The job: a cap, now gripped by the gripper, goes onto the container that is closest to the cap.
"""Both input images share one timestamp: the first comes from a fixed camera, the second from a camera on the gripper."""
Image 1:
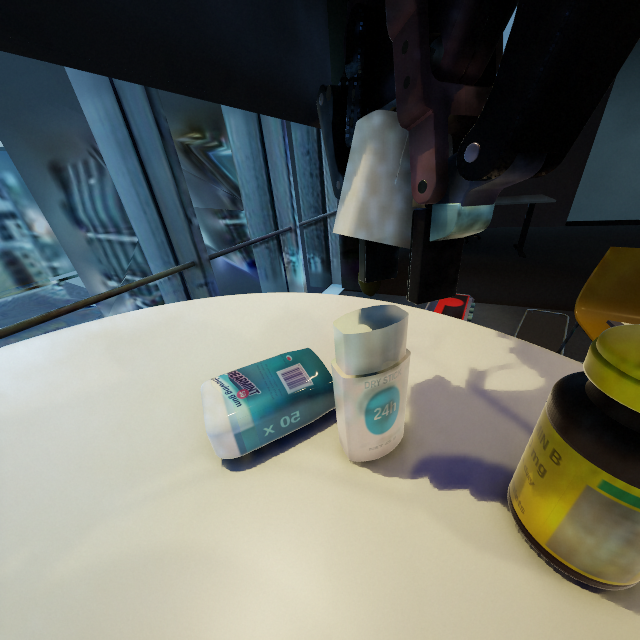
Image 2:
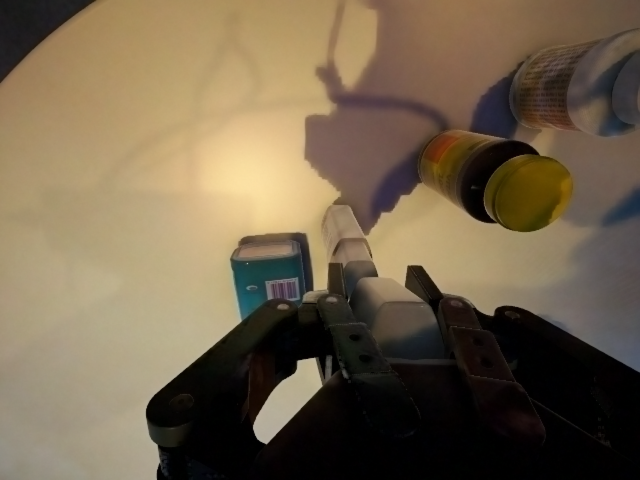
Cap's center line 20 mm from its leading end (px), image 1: [394, 196]
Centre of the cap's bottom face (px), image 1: [381, 243]
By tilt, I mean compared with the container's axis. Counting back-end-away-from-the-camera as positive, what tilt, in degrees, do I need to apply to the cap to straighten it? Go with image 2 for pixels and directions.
19 degrees
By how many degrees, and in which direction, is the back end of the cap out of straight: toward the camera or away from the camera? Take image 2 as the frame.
19°, toward the camera
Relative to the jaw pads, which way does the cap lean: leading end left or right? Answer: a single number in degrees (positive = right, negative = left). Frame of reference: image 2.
-3
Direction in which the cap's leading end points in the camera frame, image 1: [-0.20, 0.92, 0.33]
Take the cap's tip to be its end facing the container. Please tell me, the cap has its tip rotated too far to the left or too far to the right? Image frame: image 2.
Too far to the left.
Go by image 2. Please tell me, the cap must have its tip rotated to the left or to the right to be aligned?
To the right.
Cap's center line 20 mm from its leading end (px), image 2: [386, 341]
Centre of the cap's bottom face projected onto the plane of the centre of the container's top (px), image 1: [380, 315]
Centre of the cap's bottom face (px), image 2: [375, 325]
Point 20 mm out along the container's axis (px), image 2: [364, 311]
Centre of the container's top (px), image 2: [358, 291]
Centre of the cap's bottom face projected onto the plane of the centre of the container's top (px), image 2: [360, 282]
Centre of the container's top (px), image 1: [371, 317]
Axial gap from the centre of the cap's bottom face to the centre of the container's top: 38 mm
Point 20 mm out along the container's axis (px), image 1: [370, 281]
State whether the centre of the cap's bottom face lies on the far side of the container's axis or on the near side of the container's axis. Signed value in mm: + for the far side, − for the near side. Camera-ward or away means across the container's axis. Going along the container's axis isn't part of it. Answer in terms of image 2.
-5
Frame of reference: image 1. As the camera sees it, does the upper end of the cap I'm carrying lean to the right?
Yes
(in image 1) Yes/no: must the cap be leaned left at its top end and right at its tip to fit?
yes
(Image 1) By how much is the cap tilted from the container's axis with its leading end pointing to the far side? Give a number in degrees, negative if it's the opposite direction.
-12
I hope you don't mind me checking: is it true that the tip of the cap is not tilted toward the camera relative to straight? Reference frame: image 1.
No
